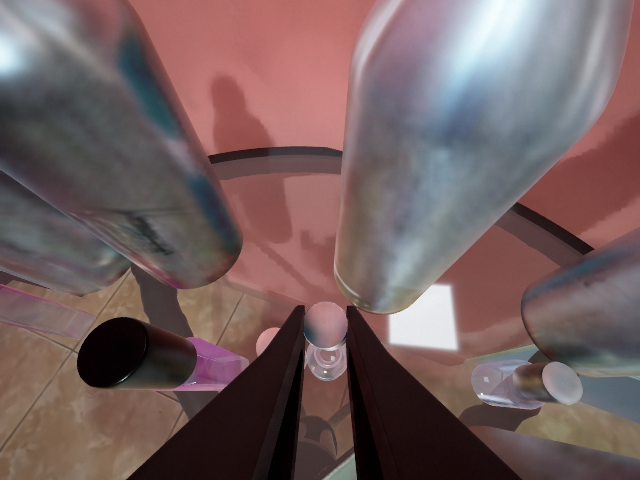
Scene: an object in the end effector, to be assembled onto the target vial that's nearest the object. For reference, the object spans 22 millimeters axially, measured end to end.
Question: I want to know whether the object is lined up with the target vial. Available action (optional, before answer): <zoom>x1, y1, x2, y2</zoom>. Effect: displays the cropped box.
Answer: <zoom>280, 300, 380, 400</zoom>
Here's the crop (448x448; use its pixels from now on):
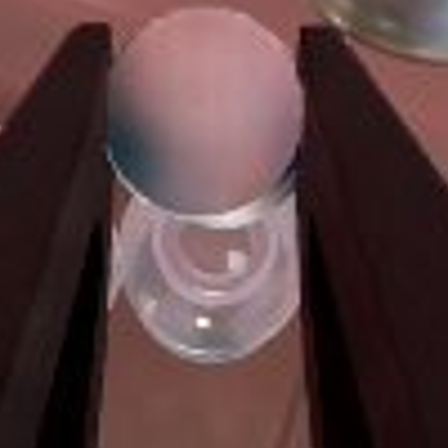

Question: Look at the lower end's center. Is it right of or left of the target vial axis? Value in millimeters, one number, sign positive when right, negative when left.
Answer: 0.4

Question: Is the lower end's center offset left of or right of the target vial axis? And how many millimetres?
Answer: Right, 0.4 mm

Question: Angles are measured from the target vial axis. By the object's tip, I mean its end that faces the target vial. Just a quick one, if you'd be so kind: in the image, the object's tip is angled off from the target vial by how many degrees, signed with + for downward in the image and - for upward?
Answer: -5°

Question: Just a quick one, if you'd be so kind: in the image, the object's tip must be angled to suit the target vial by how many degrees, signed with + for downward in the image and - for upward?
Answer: +5°

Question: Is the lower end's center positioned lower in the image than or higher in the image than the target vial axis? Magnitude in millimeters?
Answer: Higher, 6.4 mm

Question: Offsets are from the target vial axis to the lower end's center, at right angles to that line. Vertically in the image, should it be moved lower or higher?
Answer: Lower
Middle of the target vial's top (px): [215, 233]
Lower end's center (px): [222, 135]
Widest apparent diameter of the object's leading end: 181 px
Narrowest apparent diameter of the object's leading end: 171 px
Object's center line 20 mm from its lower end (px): [203, 111]
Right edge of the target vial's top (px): [272, 232]
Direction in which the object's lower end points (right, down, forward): [0.11, 0.38, 0.92]
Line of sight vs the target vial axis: 6 deg

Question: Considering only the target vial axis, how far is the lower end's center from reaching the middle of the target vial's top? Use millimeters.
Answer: Can't tell exactly when looking along the axis: about 11 to 27 mm. A look from the side would help.
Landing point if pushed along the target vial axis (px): [218, 171]
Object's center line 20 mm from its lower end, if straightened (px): [226, 91]
